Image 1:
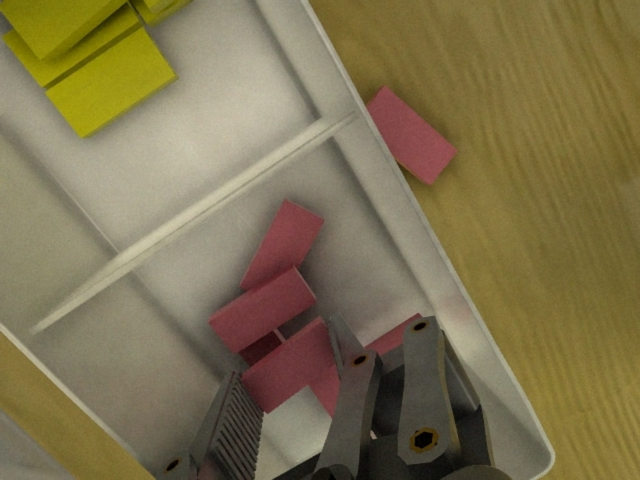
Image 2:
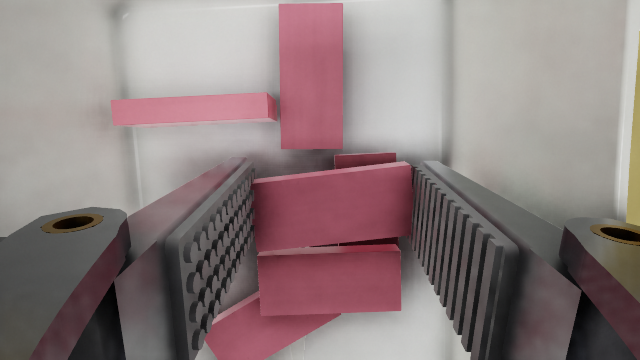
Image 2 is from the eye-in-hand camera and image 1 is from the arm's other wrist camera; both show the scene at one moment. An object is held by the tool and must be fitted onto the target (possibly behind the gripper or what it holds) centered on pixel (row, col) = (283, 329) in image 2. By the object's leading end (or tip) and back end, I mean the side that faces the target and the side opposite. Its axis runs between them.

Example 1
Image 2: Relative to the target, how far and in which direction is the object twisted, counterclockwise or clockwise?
It's twisted 5° counterclockwise.
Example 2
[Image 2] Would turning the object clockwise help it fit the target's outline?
Yes.
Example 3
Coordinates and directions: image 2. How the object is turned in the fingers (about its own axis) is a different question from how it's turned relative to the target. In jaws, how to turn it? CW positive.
+8°
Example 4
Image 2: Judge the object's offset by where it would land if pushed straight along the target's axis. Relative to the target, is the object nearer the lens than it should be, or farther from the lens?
Nearer
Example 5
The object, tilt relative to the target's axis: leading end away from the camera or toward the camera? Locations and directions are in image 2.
toward
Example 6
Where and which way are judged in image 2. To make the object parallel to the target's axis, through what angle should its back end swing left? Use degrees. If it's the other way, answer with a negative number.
-1
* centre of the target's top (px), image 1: (263, 312)
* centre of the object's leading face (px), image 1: (293, 360)
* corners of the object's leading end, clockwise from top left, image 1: (240, 374), (319, 315), (345, 347), (267, 405)
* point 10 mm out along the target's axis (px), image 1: (262, 322)
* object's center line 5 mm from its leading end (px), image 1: (293, 366)
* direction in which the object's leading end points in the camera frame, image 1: [-0.09, -0.19, 0.98]
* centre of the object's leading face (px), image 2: (331, 203)
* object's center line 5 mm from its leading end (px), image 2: (331, 207)
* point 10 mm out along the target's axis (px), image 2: (330, 297)
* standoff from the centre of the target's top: 4 mm
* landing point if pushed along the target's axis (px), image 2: (330, 201)
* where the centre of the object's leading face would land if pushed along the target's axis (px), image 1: (292, 356)
